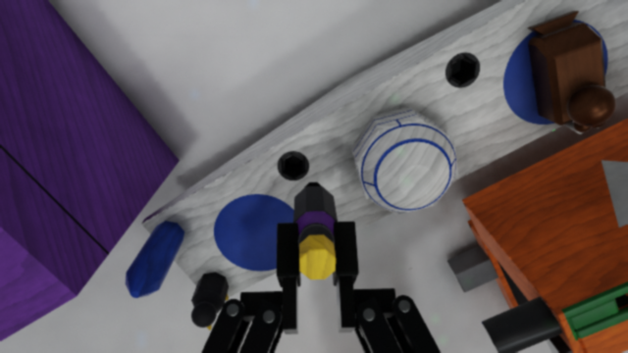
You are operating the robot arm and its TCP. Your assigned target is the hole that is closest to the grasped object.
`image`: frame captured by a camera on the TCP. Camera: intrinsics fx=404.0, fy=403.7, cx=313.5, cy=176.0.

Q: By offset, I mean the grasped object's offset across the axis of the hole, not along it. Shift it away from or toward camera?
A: Toward

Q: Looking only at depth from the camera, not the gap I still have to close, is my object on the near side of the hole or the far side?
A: It's on the far side.

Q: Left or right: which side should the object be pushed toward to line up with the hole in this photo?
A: left
